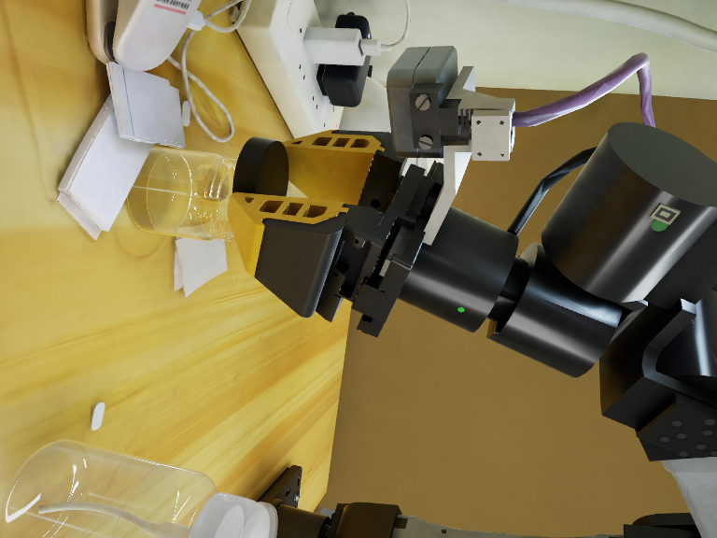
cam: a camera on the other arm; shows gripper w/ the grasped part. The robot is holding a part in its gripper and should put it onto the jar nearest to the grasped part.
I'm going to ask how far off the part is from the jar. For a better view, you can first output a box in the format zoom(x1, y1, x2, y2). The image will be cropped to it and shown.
zoom(120, 40, 360, 280)
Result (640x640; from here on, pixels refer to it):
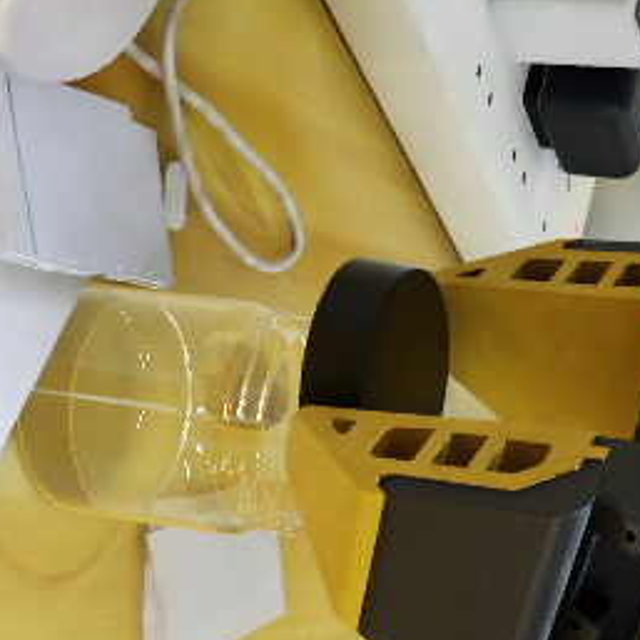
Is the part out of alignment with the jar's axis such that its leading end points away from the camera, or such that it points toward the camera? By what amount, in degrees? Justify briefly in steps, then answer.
Leading end at (345, 377)
10 mm back along its center line: (390, 385)
If it were straight, that would be at (390, 383)
The difference has a component of 0.4 px away from the camera
At about 1.92 px/mm, that's 0.4 / 1.92 = 0.2 mm
Its tail end leans asin(0.2 / 10) = 1° that way, so its leading end points toward the camera
Final answer: Toward, 1°
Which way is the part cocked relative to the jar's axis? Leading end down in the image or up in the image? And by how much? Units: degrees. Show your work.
Leading end at (345, 377)
10 mm back along its center line: (390, 385)
If it were straight, that would be at (390, 383)
The difference has a component of 2.4 px down in the image
At about 4.9 px/mm, that's 2.4 / 4.9 = 0.5 mm
Its tail end leans asin(0.5 / 10) = 3° that way, so its leading end points up in the image
Final answer: Up, 3°
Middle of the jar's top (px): (308, 428)
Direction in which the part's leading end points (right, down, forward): [-0.96, -0.20, 0.20]
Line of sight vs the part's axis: 67°
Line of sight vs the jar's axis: 65°
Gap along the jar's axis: 7.6 mm
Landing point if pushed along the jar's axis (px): (312, 373)
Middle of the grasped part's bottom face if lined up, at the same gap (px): (341, 433)
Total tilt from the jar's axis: 3°
